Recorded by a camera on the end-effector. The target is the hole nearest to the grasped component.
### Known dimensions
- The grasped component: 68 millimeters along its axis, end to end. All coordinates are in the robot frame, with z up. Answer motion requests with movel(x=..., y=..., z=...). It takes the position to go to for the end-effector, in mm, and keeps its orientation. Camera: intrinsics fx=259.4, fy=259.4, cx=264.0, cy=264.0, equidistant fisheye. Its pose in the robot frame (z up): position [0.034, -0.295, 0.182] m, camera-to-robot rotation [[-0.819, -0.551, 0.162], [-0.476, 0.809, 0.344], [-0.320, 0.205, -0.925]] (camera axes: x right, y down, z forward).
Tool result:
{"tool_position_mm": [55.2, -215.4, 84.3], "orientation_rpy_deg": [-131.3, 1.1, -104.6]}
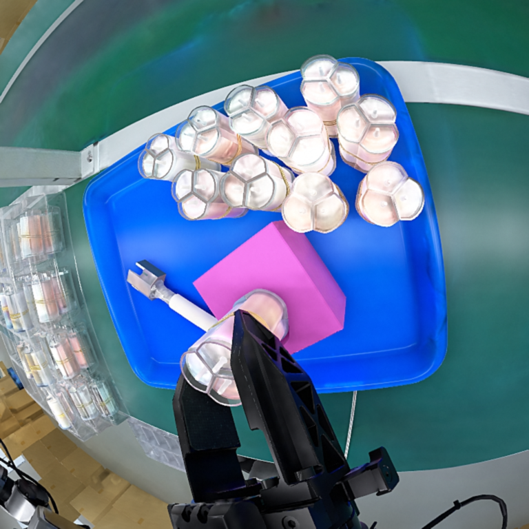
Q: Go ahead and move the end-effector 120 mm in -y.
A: movel(x=55.2, y=-335.4, z=84.3)
